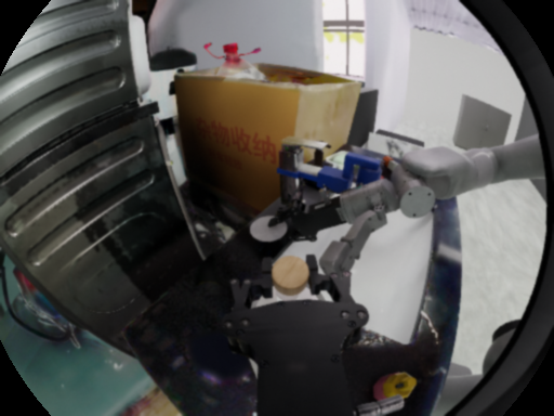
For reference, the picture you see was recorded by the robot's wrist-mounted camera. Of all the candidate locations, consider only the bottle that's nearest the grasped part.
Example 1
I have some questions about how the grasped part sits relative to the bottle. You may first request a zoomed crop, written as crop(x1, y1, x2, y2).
crop(230, 220, 340, 330)
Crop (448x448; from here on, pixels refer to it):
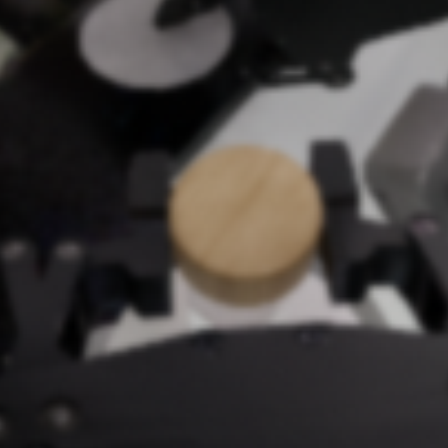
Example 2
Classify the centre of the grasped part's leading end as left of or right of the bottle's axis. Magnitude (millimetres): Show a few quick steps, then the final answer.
Leading end at (245, 242), bottle at (237, 287)
Gap along the axis ≈ 24.8 mm
Pushed straight on, it lands at (244, 298)
Its miss has a component of 7.2 px right
Scale that way ≈ 4.35 px/mm
Offset = 7.2 / 4.35 = 1.7 mm
Final answer: right, 1.7 mm
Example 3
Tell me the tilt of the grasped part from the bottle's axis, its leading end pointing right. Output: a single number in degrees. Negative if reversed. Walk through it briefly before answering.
Leading end at (245, 242)
10 mm back along its center line: (245, 222)
If it were straight, that would be at (245, 215)
The difference has a component of 0.2 px right
At about 5.06 px/mm, that's 0.2 / 5.06 = 0.0 mm
Its back end leans asin(0.0 / 10) = 0° that way
Final answer: 0
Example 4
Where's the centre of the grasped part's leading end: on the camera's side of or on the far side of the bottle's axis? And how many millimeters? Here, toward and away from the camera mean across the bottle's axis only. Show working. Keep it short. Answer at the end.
Leading end at (245, 242), bottle at (237, 287)
Gap along the axis ≈ 24.8 mm
Pushed straight on, it lands at (244, 298)
Its miss has a component of 11.5 px towards the camera
Scale that way ≈ 3.66 px/mm
Offset = 11.5 / 3.66 = 3.1 mm
Final answer: camera's side, 3.1 mm
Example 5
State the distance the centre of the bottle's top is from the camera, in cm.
20.6 cm
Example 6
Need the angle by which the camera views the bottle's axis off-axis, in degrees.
30°
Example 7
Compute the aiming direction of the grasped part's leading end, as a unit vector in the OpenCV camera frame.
[0.05, 0.69, 0.73]
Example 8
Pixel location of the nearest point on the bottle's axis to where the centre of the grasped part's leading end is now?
(236, 230)
